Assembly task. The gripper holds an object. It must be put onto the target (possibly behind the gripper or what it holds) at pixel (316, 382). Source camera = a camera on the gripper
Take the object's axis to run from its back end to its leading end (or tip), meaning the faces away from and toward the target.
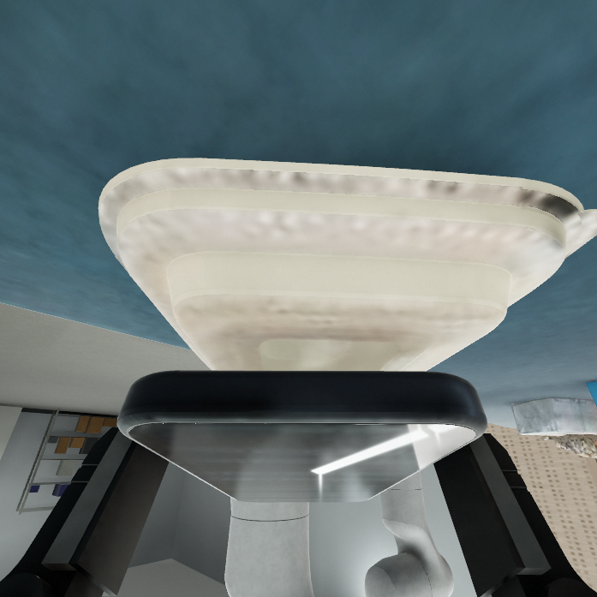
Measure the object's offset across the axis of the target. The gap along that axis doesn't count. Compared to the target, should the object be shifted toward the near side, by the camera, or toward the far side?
Toward the near side, 4.2 mm.
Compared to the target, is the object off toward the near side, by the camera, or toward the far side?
Toward the far side, 4.2 mm.
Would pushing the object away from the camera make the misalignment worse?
Yes
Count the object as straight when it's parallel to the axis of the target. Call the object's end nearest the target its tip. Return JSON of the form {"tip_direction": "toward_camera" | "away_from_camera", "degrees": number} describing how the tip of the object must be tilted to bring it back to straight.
{"tip_direction": "toward_camera", "degrees": 11}
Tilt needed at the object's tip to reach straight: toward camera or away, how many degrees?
Toward, 11°
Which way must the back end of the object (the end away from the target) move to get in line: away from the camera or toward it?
Away from the camera
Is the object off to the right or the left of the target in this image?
The left
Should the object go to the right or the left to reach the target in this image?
The right
